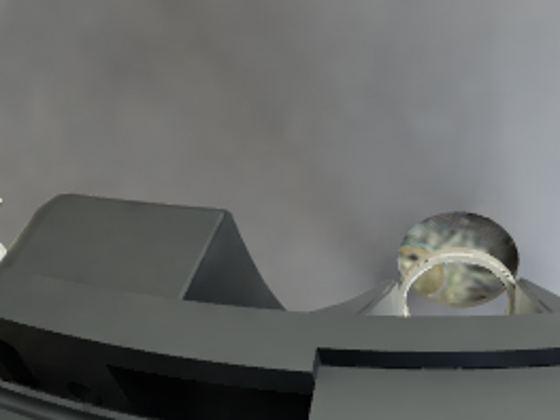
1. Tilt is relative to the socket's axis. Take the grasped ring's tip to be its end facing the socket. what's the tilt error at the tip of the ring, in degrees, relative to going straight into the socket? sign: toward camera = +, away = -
-5°

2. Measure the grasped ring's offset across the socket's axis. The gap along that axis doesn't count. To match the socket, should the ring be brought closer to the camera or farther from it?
Closer
